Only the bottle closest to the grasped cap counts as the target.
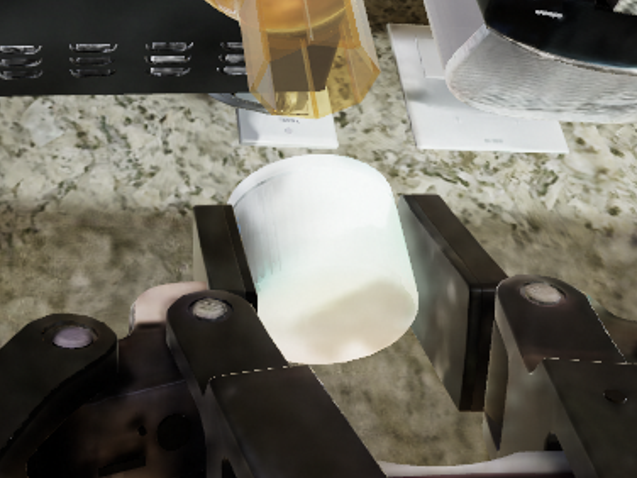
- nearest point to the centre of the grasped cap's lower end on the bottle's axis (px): (337, 200)
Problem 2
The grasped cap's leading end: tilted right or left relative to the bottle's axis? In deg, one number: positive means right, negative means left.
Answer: +1
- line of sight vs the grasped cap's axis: 50°
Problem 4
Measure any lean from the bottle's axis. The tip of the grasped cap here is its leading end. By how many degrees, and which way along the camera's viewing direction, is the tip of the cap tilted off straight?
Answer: 11° away from the camera
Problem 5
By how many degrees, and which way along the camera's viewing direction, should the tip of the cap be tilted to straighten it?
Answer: 11° toward the camera
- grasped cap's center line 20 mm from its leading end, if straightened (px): (325, 307)
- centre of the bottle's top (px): (314, 82)
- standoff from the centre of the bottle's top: 28 mm
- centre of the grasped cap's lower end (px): (308, 209)
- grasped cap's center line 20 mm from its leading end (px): (320, 297)
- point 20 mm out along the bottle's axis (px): (330, 162)
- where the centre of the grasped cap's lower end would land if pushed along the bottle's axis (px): (287, 92)
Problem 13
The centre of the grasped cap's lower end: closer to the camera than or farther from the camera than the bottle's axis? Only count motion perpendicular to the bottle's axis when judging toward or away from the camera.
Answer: farther
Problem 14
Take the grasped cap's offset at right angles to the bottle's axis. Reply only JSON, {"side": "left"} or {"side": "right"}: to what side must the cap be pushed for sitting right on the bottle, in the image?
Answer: {"side": "right"}
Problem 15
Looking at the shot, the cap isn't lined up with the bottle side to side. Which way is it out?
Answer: Left
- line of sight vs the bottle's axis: 53°
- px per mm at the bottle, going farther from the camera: 2.9
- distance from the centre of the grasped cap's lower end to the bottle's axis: 6 mm
